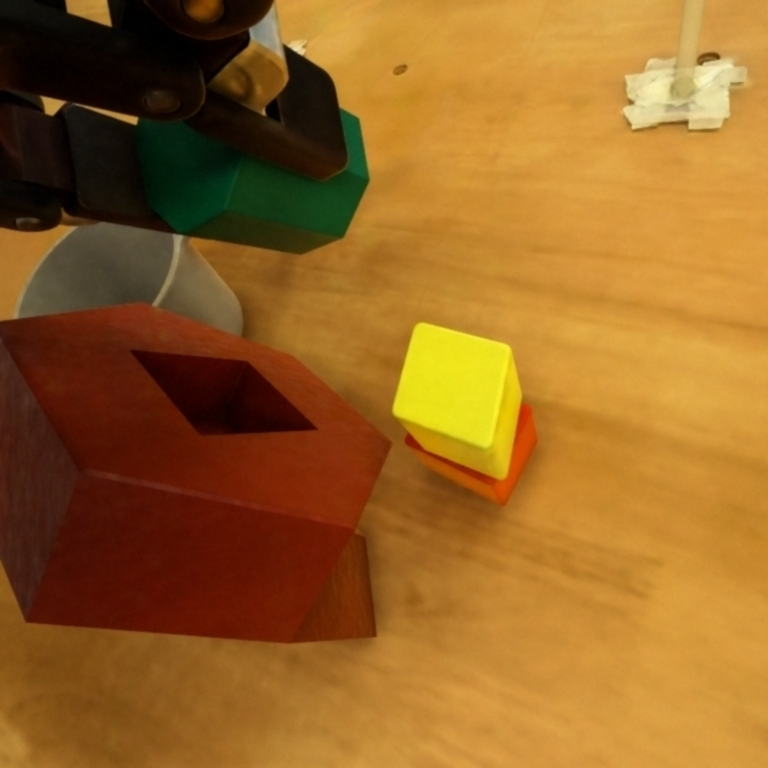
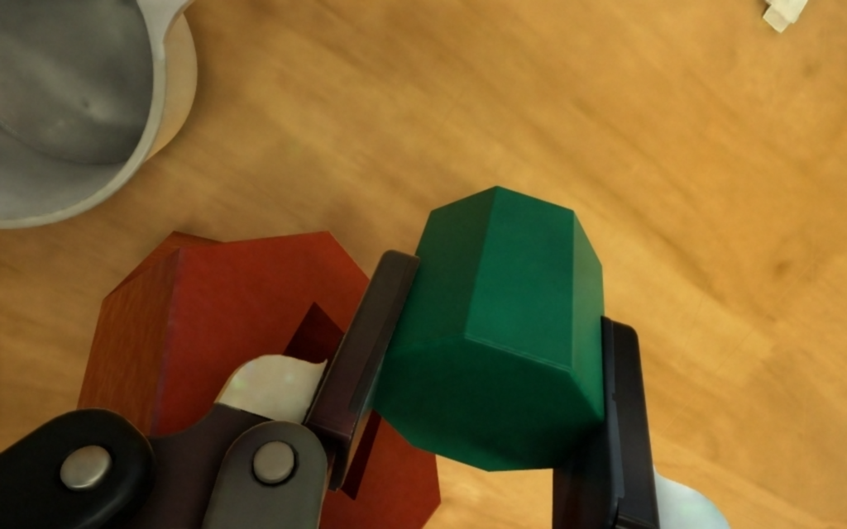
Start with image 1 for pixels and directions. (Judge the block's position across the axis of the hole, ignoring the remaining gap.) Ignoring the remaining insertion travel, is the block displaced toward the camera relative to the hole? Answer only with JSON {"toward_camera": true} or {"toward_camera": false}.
{"toward_camera": false}
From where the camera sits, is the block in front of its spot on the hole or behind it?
behind
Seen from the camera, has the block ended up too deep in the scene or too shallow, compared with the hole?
Too deep
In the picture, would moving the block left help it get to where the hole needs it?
No
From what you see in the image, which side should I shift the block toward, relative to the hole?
The right
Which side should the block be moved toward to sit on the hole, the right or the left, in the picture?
right
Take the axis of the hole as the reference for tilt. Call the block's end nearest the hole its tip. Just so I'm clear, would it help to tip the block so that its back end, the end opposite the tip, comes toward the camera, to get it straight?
No
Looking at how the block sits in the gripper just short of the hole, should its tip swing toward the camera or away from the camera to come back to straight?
Its tip should swing 7° toward the camera.
